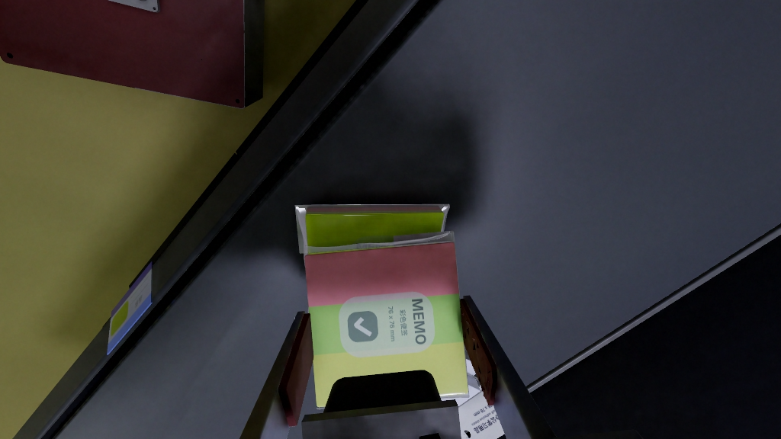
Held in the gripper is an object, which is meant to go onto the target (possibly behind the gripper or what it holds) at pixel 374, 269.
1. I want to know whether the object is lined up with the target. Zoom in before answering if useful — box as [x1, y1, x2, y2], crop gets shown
[230, 89, 580, 439]
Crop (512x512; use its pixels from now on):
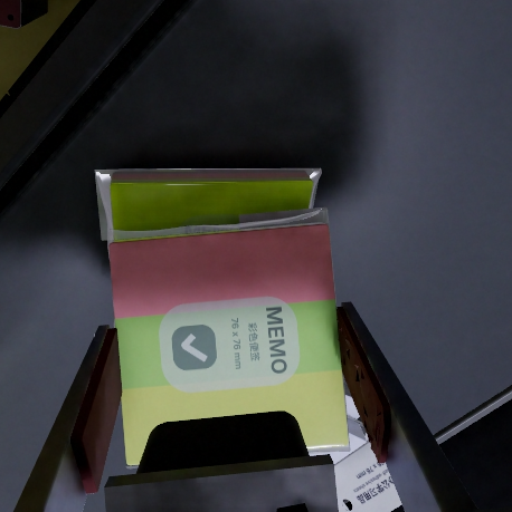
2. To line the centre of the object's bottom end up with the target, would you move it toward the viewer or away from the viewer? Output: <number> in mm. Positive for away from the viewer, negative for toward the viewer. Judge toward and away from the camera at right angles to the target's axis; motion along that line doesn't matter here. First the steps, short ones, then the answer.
Leading end at (230, 336), target at (211, 263)
Gap along the axis ≈ 30.0 mm
Pushed straight on, it lands at (219, 282)
Its miss has a component of 19.8 px away from the viewer
Scale that way ≈ 1.8 px/mm
Offset = 19.8 / 1.8 = 11.0 mm
=> -11.0
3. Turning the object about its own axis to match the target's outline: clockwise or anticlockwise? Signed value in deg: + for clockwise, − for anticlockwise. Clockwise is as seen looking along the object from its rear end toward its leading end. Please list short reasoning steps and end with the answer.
Across its leading end, its midline runs from (124, 345) to (337, 327)
Matched to the target, that would run from (123, 333) to (337, 339)
So it's rolled about 7° anticlockwise
=> +7
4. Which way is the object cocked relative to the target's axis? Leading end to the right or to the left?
right
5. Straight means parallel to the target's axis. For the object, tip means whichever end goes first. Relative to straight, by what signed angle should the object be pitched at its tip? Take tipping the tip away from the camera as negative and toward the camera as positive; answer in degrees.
+32°
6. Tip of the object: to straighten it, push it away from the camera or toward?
Toward
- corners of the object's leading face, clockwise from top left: (114, 225), (325, 207), (348, 448), (133, 467)
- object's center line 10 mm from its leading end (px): (230, 345)
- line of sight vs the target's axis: 40°
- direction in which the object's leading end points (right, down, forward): [0.00, 0.02, 1.00]
